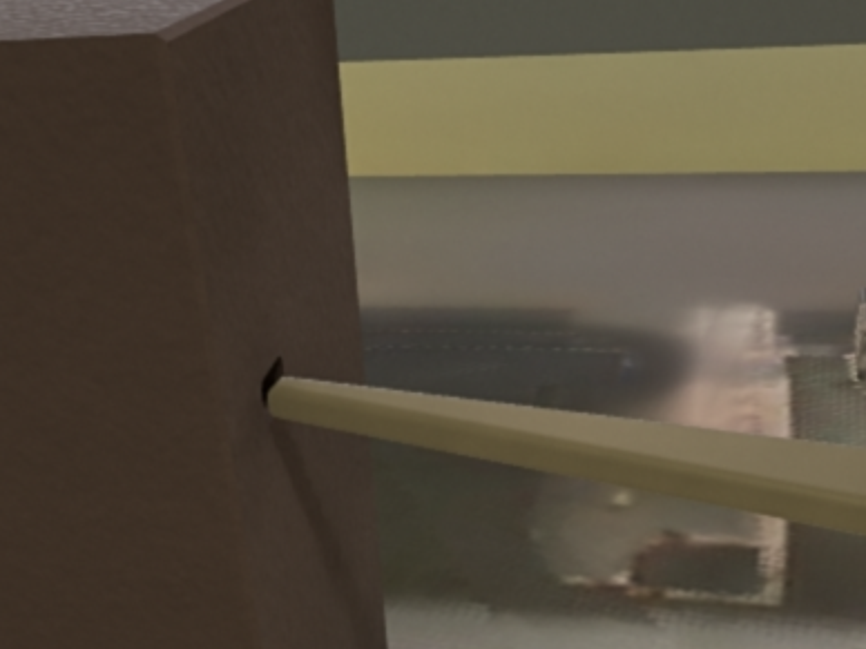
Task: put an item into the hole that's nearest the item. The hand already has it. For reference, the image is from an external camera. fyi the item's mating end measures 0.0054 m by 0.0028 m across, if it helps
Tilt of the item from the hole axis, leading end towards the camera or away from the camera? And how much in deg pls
away, 8°
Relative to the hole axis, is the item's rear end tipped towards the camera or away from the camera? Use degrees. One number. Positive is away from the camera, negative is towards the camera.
-8
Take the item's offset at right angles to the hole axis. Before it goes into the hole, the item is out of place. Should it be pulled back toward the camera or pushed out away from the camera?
Pushed out
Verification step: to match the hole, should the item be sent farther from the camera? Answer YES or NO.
YES
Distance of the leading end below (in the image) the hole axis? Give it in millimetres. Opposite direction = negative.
0.5
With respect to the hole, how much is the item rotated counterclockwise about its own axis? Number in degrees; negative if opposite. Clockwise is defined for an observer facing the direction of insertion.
5
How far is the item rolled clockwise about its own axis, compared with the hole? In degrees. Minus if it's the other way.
-5
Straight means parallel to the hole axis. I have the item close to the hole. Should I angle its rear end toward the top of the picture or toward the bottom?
Top
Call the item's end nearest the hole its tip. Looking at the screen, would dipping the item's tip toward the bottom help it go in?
Yes
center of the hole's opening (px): (273, 390)
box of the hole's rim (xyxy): [261, 356, 285, 424]
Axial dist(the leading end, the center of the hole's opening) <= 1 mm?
yes
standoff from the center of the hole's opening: 0.9 mm
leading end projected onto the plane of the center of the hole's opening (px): (263, 396)
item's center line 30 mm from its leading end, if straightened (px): (683, 400)
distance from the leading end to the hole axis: 2.8 mm
